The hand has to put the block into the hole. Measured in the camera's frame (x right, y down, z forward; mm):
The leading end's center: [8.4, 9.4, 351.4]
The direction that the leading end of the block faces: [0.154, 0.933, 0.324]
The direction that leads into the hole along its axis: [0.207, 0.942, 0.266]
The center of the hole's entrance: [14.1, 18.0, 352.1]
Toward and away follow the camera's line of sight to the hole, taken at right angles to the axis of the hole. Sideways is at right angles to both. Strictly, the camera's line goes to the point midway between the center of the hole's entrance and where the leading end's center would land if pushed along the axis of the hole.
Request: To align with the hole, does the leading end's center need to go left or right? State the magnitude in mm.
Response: Right, 4 mm
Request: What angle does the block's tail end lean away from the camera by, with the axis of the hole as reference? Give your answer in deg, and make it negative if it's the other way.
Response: -3
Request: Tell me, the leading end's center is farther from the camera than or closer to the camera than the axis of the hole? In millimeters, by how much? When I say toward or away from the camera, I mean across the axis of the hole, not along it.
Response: Farther, 2 mm
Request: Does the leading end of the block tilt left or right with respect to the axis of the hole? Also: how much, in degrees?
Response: Left, 3°
